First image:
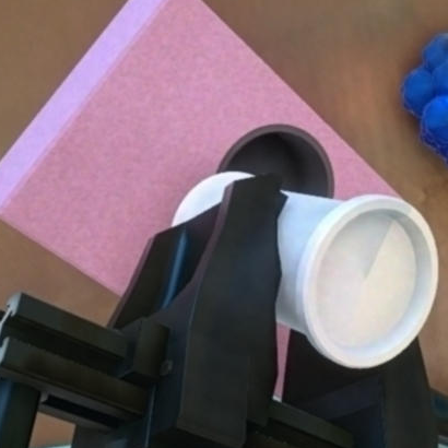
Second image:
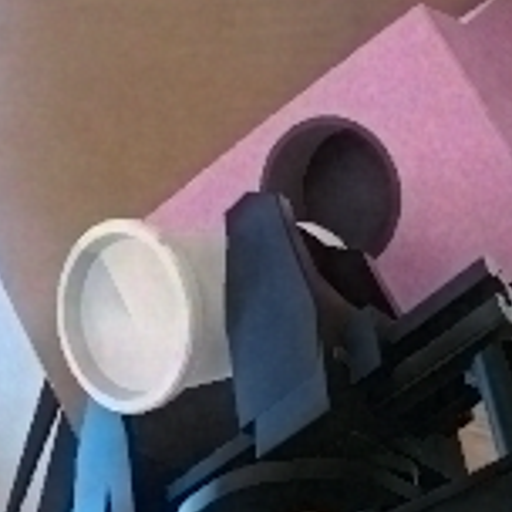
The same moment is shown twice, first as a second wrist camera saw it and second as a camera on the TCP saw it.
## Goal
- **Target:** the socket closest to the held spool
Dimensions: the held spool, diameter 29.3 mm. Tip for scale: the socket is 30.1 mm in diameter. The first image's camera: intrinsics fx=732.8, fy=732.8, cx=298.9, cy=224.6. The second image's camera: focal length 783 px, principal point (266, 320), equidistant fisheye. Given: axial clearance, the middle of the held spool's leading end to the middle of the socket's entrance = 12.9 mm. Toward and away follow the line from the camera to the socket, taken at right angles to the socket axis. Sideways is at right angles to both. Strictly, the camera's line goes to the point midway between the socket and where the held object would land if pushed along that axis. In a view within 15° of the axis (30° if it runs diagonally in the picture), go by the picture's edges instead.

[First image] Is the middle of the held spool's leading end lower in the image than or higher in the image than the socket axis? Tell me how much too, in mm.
13.9 mm lower

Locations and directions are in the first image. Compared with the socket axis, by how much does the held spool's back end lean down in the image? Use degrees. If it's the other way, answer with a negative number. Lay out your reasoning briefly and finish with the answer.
Leading end at (230, 238)
30 mm back along its center line: (308, 262)
If it were straight, that would be at (297, 275)
The difference has a component of 16.1 px up in the image
At about 5.38 px/mm, that's 16.1 / 5.38 = 3.0 mm
Its back end leans asin(3.0 / 30) = 6° that way, so its leading end points down in the image
Answer: -6

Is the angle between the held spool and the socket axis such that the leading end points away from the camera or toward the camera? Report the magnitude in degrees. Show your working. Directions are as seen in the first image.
If it were straight, the held spool would be seen about 28° from end-on
It's seen about 31° from end-on
Its back end leans 31 - 28 = 3° away from the camera, so its leading end points toward the camera
Answer: 3° toward

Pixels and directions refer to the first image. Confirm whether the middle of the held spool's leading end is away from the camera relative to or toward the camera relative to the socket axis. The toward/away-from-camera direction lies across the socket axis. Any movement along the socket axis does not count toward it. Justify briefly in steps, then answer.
The first image: leading end at (230, 238), socket at (275, 193)
The second image: leading end at (299, 296), socket at (327, 196)
Let g be the gap along the axis, d the offset away from the first image's camera, and s the offset downward in the first image
s ≈ 13.9 mm
In the first image it looks -5.9 mm out along the axis: 0.5 g + 0.87 d - 0.07 s = -5.9
In the second image it looks 7.8 mm out along the axis: 0.48 g - 0.69 d - 0.54 s = 7.8
Solving: g = 13.0 mm, d = -13.1 mm
Answer: toward
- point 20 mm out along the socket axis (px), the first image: (317, 209)
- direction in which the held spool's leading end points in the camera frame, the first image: [-0.57, -0.14, 0.81]
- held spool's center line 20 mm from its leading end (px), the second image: (237, 303)
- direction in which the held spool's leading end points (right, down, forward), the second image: [0.58, -0.08, 0.81]
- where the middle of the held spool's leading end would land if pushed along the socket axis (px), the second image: (330, 286)
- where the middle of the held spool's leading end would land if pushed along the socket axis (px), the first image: (207, 225)

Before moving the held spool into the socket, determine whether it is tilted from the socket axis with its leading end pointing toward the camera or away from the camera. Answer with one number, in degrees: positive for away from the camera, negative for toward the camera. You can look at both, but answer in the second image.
-1

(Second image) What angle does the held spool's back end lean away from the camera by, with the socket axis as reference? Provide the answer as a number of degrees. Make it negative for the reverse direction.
1
